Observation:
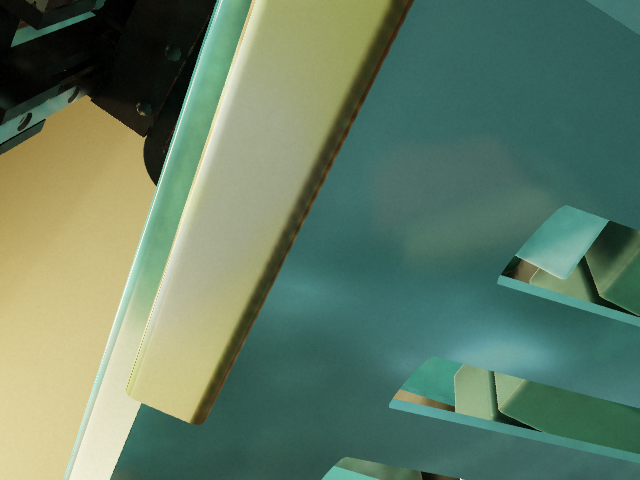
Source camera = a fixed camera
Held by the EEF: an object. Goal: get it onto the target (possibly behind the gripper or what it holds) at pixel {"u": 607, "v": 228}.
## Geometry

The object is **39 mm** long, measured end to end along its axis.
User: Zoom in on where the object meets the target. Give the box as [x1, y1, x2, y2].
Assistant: [420, 140, 640, 360]
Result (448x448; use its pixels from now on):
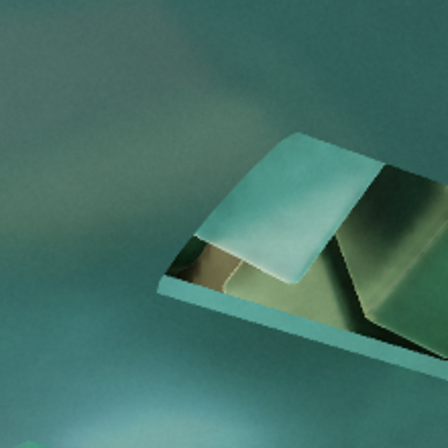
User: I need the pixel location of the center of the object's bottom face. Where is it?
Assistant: (315, 165)
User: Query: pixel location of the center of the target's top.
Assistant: (381, 179)
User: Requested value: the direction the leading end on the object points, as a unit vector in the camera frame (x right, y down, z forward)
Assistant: [0.89, 0.45, 0.04]
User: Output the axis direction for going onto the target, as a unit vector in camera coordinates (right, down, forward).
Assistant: [0.90, 0.43, 0.09]
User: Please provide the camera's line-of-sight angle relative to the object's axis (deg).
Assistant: 70°
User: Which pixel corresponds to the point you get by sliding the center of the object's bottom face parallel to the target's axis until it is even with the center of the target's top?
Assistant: (363, 188)
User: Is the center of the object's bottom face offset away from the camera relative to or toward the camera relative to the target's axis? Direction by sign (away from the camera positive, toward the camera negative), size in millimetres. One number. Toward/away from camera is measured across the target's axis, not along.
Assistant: 3.0
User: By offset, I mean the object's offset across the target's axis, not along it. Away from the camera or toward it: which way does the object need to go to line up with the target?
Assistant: toward
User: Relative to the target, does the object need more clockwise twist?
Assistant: Yes.
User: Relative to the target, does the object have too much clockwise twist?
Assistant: No.
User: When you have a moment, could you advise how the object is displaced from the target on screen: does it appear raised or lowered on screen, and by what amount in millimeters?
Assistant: Lowered, 2.0 mm
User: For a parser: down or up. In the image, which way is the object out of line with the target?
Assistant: down
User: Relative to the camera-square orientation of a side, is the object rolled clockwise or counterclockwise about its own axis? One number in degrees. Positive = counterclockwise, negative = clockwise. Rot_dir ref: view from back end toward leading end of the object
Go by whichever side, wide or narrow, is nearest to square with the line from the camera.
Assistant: -11
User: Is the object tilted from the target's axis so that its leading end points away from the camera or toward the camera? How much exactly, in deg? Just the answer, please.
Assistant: Toward, 3°
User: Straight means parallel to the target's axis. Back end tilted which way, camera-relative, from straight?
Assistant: Away from the camera.
